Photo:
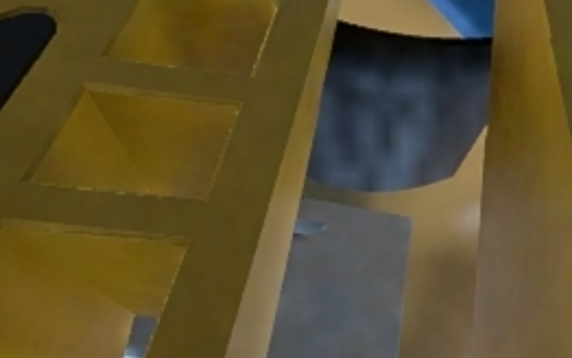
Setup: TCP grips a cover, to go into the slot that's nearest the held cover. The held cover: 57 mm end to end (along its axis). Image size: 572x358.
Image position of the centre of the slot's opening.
[263, 225]
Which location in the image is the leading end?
[355, 173]
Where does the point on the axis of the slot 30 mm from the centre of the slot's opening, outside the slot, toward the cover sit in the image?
[279, 202]
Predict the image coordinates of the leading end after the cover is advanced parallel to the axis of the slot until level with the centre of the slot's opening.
[270, 263]
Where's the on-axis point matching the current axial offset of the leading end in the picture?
[342, 116]
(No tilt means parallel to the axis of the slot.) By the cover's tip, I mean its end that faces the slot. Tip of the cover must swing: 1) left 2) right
1
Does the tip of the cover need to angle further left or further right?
Further left
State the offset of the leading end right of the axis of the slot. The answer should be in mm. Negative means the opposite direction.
3.4
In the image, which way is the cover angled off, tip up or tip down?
Tip down
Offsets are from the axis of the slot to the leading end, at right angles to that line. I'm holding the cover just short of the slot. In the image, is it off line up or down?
down
